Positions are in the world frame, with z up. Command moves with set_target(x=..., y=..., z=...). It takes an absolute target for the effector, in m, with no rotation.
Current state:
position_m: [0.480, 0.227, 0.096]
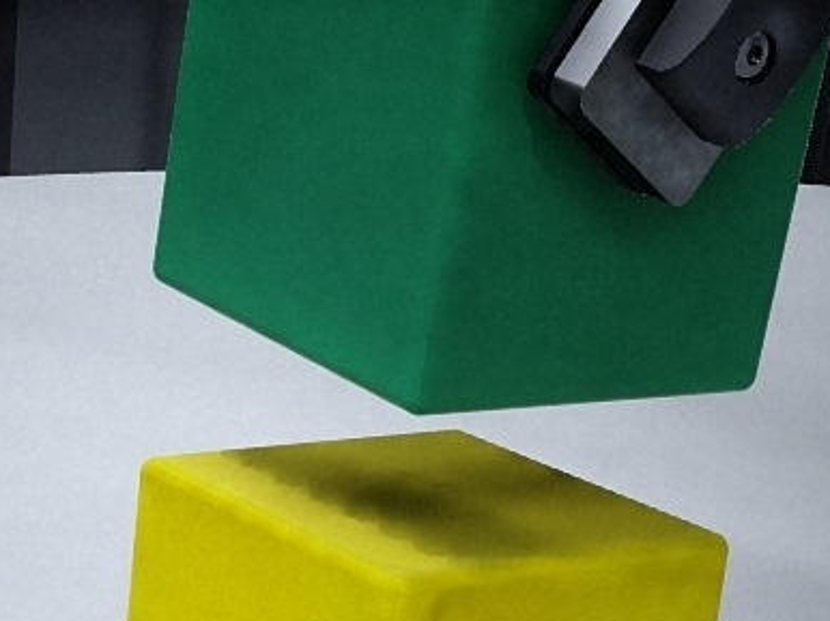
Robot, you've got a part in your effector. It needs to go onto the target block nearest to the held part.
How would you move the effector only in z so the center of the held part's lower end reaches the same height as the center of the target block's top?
set_target(x=0.480, y=0.227, z=0.078)
